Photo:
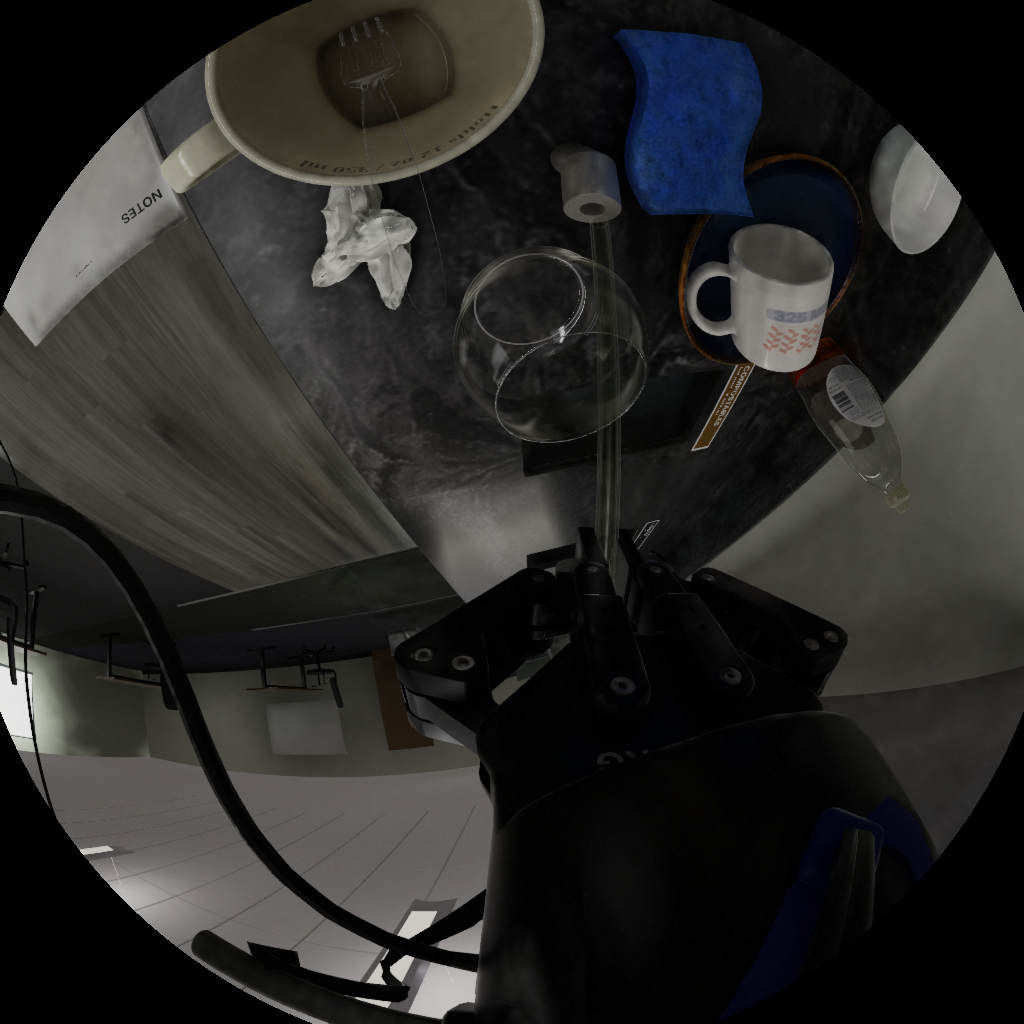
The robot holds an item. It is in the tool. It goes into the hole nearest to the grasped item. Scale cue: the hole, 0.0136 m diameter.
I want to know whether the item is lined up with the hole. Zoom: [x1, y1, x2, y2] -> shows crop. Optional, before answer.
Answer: [530, 180, 630, 280]
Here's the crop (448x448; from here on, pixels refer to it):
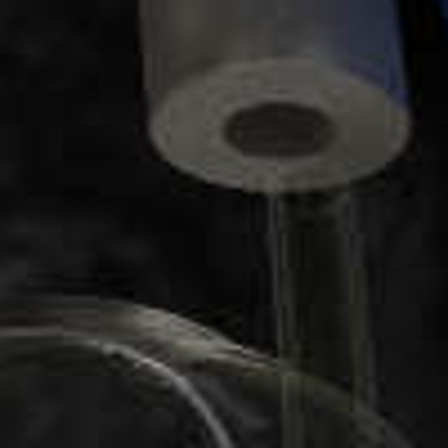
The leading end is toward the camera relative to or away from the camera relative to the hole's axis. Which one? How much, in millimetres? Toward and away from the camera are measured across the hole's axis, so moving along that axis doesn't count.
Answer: 2.2 mm away
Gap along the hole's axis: 7.3 mm
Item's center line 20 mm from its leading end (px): (321, 310)
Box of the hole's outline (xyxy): [222, 102, 338, 159]
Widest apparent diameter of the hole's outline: 116 px
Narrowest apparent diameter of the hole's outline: 57 px
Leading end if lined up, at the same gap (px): (284, 180)
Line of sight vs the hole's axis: 57°
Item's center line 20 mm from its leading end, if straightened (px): (321, 329)
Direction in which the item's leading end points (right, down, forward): [0.03, -1.00, -0.02]
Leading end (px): (309, 188)
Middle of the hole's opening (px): (280, 131)
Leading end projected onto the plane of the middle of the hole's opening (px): (305, 140)
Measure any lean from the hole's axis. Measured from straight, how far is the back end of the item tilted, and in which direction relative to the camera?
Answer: 12°, toward the camera
